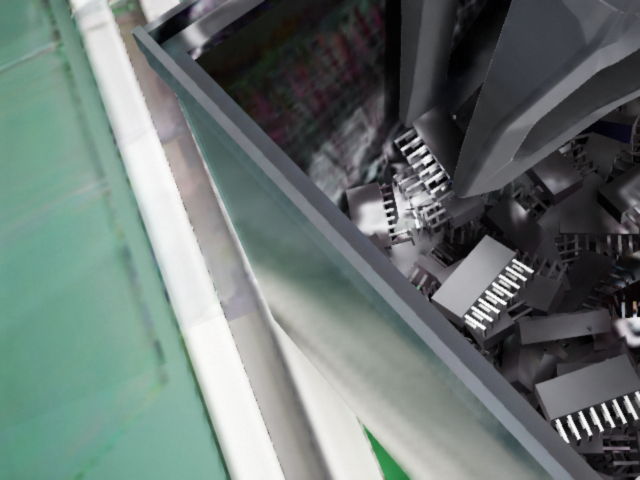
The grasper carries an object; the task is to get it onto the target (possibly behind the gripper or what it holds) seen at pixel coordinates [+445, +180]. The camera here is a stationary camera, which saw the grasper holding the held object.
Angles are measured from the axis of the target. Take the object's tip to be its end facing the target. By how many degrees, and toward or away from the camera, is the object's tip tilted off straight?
18 degrees, away from the camera.
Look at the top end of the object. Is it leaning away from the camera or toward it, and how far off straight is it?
Toward the camera, 18 degrees
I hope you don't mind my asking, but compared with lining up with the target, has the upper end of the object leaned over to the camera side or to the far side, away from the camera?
Camera side
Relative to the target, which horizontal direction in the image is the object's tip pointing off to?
Right
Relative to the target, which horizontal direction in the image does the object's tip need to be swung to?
Left
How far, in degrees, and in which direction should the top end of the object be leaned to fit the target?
4° to the right
